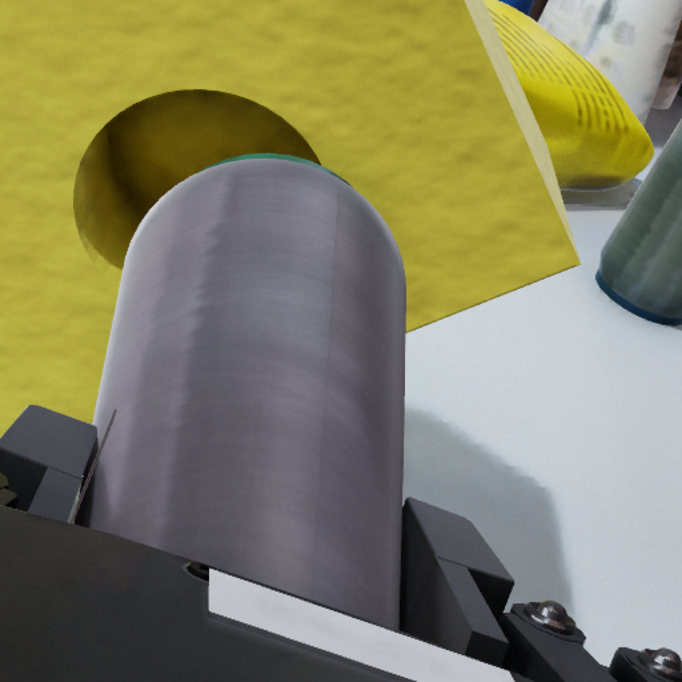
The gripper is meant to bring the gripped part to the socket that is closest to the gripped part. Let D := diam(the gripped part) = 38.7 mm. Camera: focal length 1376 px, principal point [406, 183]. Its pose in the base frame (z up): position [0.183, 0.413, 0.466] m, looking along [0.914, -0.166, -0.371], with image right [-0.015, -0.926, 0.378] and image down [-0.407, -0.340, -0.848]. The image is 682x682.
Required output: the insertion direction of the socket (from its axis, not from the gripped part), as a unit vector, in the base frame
[1.00, 0.00, 0.00]
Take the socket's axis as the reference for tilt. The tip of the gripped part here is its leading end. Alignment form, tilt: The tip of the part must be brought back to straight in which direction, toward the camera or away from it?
The tip must be brought back 6° toward the camera.
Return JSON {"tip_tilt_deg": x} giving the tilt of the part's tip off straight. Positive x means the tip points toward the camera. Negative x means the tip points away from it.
{"tip_tilt_deg": -6}
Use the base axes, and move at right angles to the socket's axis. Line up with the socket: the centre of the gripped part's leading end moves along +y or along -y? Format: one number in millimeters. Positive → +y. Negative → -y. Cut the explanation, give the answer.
+10
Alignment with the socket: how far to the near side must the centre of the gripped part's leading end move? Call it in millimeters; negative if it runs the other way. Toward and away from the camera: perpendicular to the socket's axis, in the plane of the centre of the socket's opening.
-7
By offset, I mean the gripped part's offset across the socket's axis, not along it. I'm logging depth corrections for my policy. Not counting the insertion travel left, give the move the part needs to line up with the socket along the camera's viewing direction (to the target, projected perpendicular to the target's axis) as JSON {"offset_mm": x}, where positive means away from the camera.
{"offset_mm": 7}
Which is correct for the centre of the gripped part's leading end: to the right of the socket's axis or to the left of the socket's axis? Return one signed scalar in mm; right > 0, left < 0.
+11
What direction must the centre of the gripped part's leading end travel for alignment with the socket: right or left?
left
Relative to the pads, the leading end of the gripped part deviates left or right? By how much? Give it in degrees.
left, 1°
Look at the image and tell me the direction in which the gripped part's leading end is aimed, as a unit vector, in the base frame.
[1.00, 0.00, -0.10]
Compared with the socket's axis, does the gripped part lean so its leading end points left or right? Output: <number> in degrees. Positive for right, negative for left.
-1
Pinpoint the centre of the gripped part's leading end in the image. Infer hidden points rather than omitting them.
[267, 268]
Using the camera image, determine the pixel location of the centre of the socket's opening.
[203, 210]
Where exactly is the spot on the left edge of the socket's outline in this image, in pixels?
[74, 182]
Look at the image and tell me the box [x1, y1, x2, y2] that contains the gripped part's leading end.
[145, 152, 388, 377]
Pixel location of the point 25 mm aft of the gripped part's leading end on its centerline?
[259, 343]
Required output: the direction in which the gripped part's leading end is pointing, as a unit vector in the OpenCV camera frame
[-0.05, -0.32, 0.94]
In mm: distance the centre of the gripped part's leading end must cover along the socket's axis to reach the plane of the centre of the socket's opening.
27 mm
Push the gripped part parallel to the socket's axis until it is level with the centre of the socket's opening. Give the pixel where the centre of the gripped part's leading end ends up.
[280, 189]
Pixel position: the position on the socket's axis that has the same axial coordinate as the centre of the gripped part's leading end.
[180, 291]
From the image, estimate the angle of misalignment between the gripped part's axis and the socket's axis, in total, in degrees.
6°
